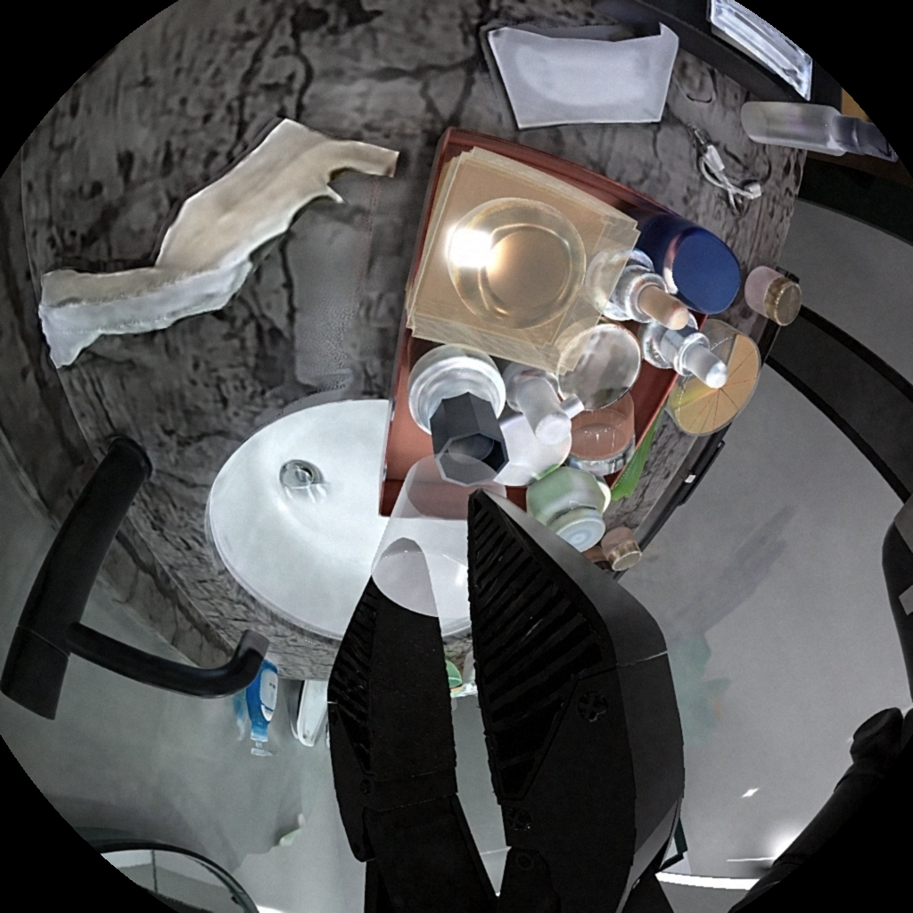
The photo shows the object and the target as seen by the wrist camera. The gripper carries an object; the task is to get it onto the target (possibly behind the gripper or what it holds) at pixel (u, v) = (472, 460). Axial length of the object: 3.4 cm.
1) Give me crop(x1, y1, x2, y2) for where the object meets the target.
crop(290, 320, 570, 600)
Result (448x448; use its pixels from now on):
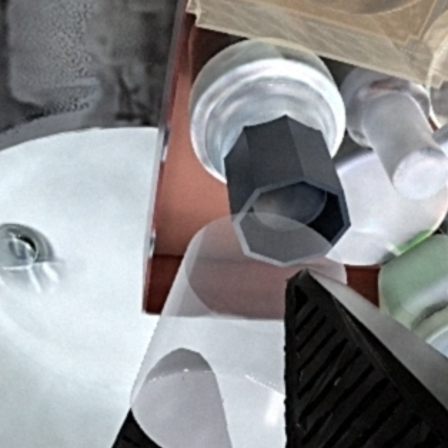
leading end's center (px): (264, 278)
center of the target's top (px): (293, 224)
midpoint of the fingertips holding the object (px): (244, 316)
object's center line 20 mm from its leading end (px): (244, 359)
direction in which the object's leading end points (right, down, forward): [0.16, -0.61, 0.78]
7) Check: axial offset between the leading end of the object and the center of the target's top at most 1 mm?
no
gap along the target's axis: 0.0159 m
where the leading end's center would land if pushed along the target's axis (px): (254, 222)
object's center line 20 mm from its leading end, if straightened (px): (279, 364)
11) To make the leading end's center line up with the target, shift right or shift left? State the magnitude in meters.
0.0079 m right
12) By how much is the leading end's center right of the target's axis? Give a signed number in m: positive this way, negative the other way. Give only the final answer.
-0.0079
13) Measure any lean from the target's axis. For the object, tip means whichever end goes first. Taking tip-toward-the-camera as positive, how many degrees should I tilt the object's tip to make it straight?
6.1 degrees
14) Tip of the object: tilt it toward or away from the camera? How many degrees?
Toward, 6.1°
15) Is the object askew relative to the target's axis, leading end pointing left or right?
right
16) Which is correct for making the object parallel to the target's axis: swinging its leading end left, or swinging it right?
left
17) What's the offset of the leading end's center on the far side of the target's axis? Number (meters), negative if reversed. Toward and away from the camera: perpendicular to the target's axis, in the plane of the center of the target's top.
-0.0027
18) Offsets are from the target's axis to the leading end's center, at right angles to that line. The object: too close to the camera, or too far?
Too close
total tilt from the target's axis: 17.2°
